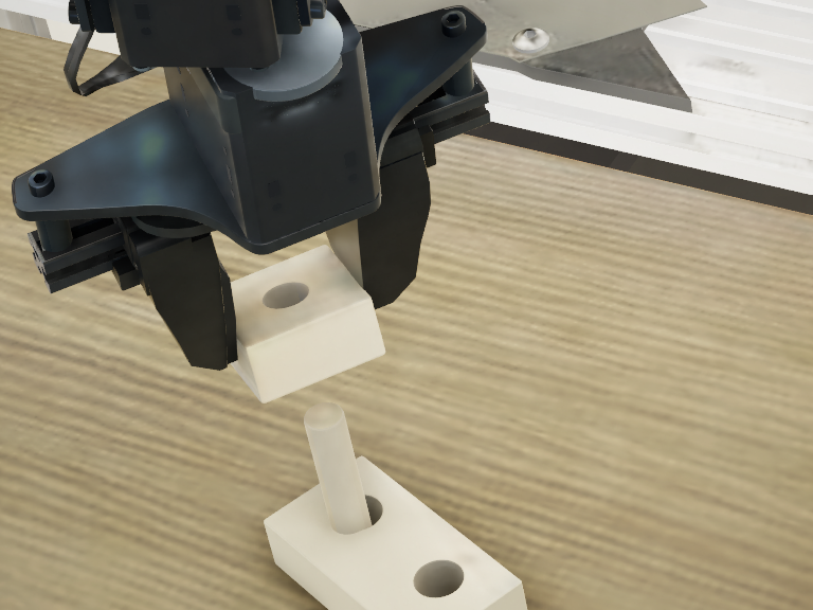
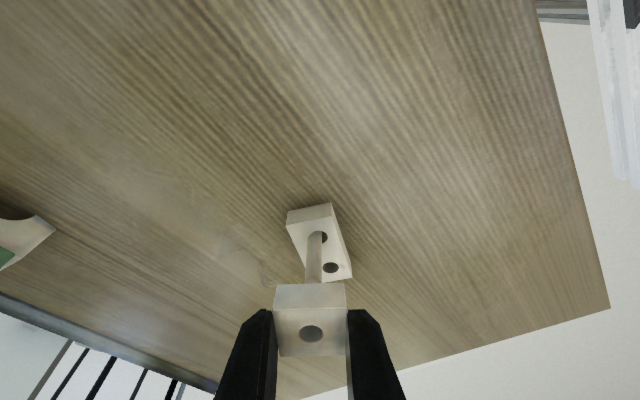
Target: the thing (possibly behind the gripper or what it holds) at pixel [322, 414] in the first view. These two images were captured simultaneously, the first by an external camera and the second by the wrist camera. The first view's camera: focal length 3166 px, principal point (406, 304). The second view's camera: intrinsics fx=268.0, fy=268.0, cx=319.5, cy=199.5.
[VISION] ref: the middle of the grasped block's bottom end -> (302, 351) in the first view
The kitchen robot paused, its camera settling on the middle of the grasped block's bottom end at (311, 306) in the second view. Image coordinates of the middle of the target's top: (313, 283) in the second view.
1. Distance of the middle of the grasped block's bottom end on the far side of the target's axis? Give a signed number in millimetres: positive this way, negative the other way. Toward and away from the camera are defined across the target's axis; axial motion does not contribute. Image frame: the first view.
3.9
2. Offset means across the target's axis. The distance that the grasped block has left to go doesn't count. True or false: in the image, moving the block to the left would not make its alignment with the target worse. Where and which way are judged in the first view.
False
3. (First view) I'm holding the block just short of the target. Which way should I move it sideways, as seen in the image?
Right.
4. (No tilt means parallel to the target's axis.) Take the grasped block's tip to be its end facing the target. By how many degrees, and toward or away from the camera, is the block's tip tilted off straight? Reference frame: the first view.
10.5 degrees, toward the camera.
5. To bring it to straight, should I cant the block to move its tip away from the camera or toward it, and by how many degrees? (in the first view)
Tip away from the camera, 10.5°
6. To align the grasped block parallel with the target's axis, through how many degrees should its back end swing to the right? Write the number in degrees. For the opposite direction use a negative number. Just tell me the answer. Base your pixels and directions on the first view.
1.4
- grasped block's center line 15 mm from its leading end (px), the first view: (286, 294)
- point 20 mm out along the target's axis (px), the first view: (306, 349)
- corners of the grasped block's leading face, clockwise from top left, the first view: (218, 349), (341, 299), (388, 354), (261, 406)
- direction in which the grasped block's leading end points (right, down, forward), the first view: [0.22, 0.83, 0.51]
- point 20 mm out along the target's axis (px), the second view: (312, 318)
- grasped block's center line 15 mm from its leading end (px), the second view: (311, 334)
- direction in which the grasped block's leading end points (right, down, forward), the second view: [-0.01, -0.42, 0.91]
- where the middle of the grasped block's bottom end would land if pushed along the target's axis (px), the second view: (312, 278)
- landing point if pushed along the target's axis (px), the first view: (316, 404)
